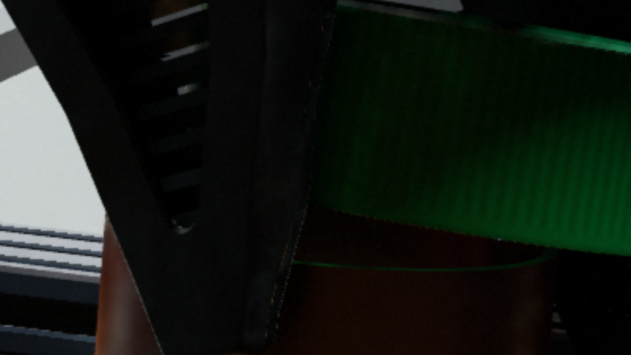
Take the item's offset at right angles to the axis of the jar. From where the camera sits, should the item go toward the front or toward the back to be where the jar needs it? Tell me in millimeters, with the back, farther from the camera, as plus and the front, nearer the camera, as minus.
+13.6 mm
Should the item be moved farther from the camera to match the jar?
Yes
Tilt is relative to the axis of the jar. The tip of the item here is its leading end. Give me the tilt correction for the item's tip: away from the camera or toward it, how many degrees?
Away from the camera, 4°
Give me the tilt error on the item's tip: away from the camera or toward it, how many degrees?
Toward the camera, 4°
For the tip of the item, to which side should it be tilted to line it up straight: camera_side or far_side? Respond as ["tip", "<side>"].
["tip", "far_side"]
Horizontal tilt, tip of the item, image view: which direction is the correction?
Right
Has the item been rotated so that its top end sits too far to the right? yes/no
yes
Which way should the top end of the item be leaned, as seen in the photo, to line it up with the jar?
Left
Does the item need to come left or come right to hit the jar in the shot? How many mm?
Left, 13.1 mm
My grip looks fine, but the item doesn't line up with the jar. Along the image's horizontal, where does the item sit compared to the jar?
To the right of it.
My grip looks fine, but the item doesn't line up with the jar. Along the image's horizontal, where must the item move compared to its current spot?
To the left of it.
